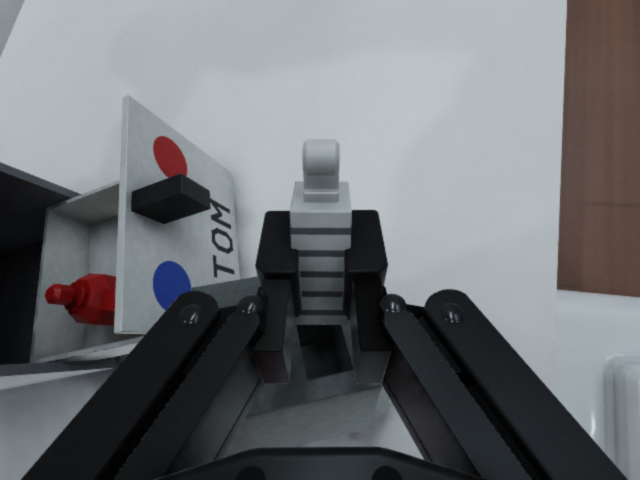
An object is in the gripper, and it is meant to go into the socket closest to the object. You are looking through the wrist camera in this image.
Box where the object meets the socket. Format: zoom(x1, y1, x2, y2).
zoom(100, 80, 490, 470)
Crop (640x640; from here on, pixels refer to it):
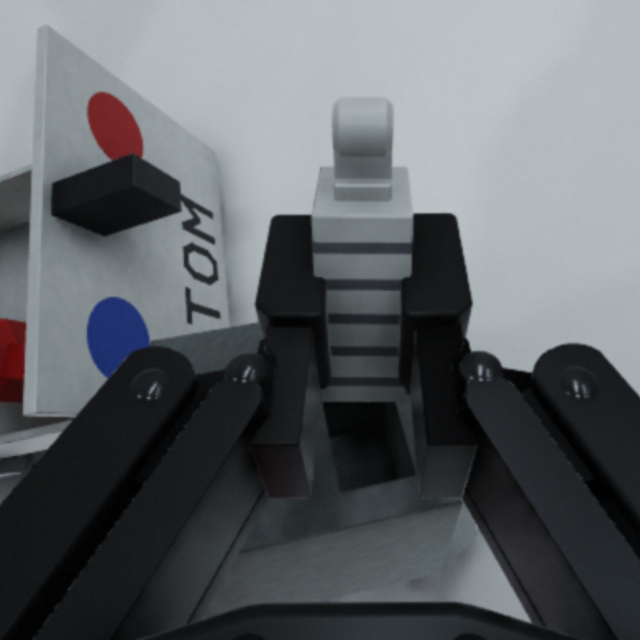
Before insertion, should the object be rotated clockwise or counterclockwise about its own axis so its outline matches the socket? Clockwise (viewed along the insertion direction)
Counterclockwise
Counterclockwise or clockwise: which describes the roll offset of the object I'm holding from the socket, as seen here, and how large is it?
Clockwise, 13°.
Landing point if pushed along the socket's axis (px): (363, 441)
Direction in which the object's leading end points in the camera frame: [0.00, 0.83, 0.55]
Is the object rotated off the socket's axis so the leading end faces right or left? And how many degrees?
0 deg
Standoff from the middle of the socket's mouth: 29.5 mm
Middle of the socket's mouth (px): (365, 428)
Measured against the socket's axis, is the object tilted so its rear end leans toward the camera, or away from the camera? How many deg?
Away, 14 deg
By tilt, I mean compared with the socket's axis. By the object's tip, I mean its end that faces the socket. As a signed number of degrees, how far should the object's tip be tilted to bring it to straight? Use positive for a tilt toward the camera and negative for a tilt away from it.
-14°
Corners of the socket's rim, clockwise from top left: (319, 385), (387, 372), (416, 475), (339, 492)
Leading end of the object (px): (363, 354)
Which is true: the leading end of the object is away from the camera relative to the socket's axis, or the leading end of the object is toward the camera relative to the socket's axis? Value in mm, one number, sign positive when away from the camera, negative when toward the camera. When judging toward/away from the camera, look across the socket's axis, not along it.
-2.7
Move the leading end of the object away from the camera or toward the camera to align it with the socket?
Away
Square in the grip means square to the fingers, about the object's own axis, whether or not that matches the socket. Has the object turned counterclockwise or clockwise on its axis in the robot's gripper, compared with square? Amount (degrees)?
Clockwise, 1 deg
